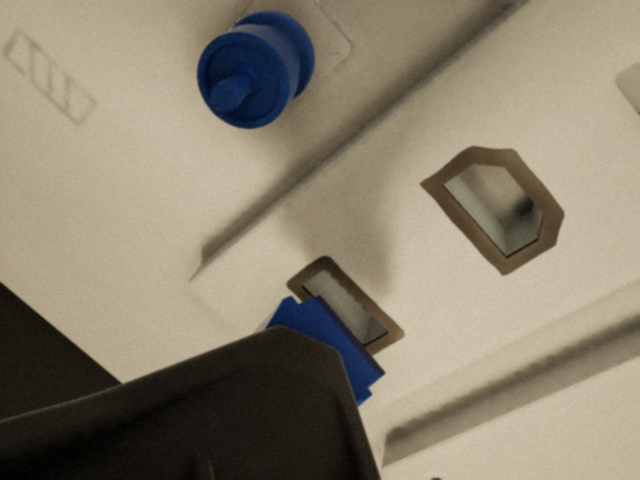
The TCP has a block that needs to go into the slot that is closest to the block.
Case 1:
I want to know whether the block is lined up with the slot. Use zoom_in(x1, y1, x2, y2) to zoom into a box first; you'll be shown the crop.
zoom_in(250, 180, 480, 410)
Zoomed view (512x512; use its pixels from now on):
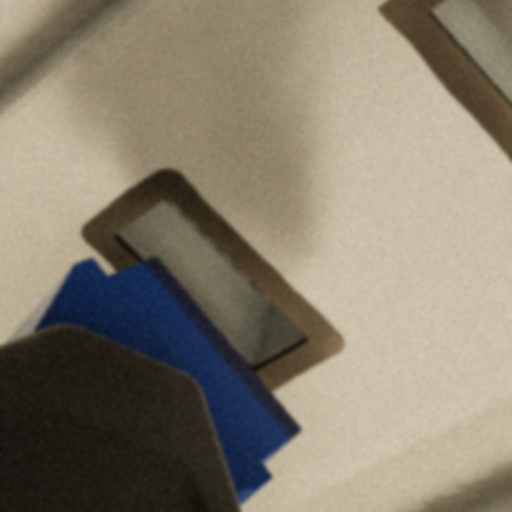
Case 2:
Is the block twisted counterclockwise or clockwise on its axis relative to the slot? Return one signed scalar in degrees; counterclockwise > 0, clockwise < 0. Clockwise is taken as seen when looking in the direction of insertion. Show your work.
Across its leading end, its midline runs from (134, 279) to (277, 453)
Matched to the slot, that would run from (147, 267) to (262, 463)
So it's rolled about 11° counterclockwise
So: +11
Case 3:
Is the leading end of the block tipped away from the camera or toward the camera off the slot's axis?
away
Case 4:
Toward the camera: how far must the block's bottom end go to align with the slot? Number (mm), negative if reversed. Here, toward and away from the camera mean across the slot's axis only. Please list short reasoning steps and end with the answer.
Leading end at (204, 364), slot at (211, 288)
Gap along the axis ≈ 12.7 mm
Pushed straight in, it lands at (230, 273)
Its miss has a component of 20.3 px toward the camera
Scale that way ≈ 8.66 px/mm
Offset = 20.3 / 8.66 = 2.3 mm
So: -2.3
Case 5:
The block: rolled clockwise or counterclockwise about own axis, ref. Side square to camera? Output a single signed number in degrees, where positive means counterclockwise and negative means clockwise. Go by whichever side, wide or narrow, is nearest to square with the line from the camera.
+11
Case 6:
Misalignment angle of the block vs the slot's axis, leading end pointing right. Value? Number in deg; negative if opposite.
+22
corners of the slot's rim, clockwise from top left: (111, 236), (168, 195), (312, 339), (251, 374)
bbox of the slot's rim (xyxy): [111, 195, 312, 374]
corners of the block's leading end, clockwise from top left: (156, 255), (303, 430), (252, 475), (111, 303)
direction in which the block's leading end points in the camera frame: [0.51, -0.13, 0.85]
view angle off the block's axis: 34 degrees
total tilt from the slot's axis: 27 degrees
